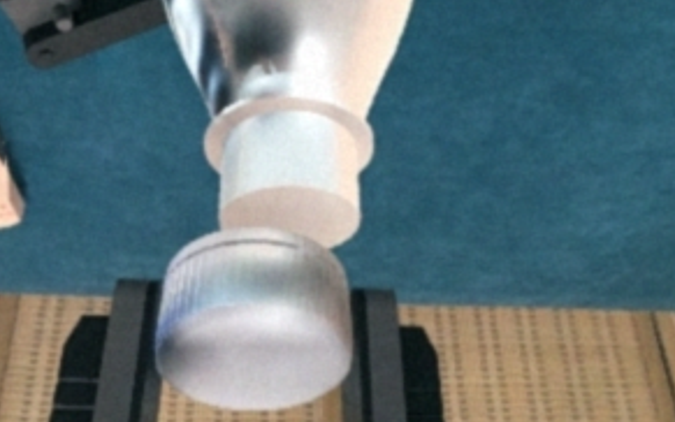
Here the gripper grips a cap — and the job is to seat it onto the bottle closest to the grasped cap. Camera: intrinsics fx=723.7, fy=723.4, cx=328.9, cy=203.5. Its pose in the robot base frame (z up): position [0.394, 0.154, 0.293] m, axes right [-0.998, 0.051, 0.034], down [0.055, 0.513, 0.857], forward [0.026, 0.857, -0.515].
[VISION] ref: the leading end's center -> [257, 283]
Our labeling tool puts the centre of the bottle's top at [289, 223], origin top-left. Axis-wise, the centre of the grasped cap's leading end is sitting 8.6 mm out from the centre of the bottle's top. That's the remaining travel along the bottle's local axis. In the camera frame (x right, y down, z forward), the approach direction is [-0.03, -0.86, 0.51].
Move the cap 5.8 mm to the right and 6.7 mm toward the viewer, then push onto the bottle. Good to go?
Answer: No. Tilt the cap's rear end 11° away from the viewer, pivoting on its leading end. Then make that move, and push it straight on.

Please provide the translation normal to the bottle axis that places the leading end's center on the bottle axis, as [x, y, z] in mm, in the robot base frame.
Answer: [-6.5, -6.0, 0.0]

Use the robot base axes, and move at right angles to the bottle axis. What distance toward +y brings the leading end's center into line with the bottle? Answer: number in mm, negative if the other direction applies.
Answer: -6.0

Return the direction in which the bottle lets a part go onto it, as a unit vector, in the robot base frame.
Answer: [0.00, 0.00, -1.00]

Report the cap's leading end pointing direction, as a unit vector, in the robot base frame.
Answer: [0.01, 0.19, -0.98]

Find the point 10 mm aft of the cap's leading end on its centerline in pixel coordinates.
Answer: [255, 331]

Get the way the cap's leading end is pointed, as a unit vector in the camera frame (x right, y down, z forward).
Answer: [-0.04, -0.74, 0.67]

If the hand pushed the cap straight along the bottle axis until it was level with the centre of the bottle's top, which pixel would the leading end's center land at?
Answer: [258, 241]

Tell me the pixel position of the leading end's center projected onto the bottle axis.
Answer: [290, 267]

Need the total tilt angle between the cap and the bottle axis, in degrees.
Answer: 11
